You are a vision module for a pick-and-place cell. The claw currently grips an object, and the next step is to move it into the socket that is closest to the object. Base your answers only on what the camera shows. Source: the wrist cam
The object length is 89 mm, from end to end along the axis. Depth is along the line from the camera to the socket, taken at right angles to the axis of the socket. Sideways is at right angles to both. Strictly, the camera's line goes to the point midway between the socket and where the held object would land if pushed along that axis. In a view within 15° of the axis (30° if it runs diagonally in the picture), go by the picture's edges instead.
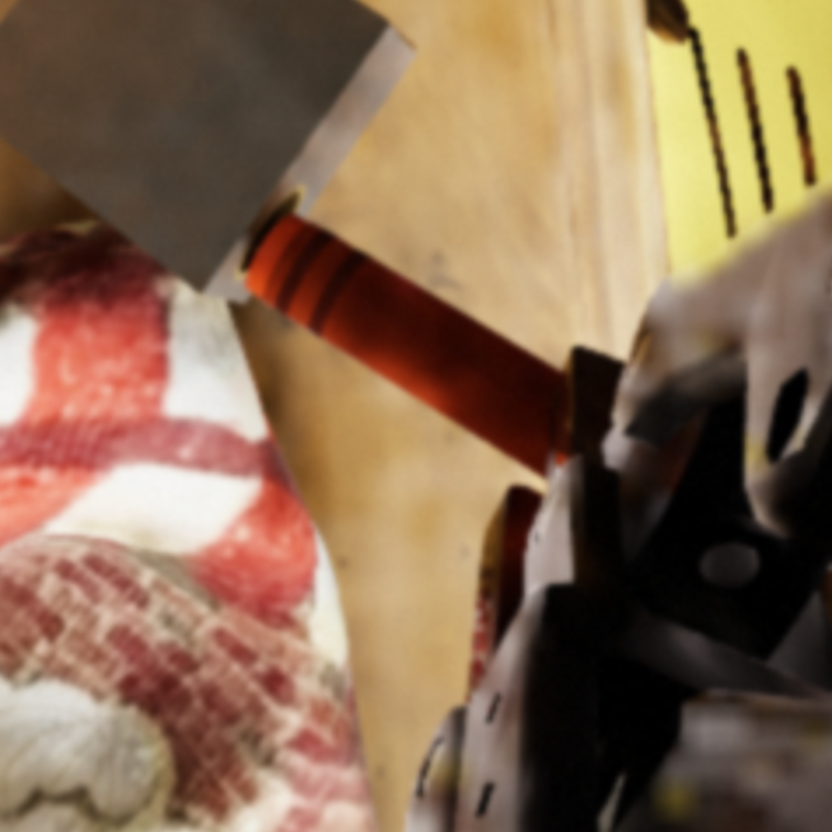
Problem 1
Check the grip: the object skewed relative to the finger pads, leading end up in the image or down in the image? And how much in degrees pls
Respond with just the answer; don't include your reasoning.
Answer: 0°
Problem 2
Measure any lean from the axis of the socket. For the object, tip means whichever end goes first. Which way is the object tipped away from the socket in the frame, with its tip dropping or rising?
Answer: dropping
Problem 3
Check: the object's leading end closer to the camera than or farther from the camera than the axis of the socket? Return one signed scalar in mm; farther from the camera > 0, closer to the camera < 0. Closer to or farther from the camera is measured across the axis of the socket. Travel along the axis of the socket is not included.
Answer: -5.2
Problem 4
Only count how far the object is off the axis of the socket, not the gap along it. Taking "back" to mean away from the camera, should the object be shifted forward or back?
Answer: back
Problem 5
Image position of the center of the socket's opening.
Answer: [270, 232]
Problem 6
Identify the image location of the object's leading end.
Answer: [267, 249]
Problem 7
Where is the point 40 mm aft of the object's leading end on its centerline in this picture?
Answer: [531, 411]
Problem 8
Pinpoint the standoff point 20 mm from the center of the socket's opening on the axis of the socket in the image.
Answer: [386, 319]
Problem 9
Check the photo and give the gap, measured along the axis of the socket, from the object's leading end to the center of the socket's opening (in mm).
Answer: 2.9 mm
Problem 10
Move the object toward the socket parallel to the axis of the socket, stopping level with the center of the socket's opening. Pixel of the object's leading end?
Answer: [250, 236]
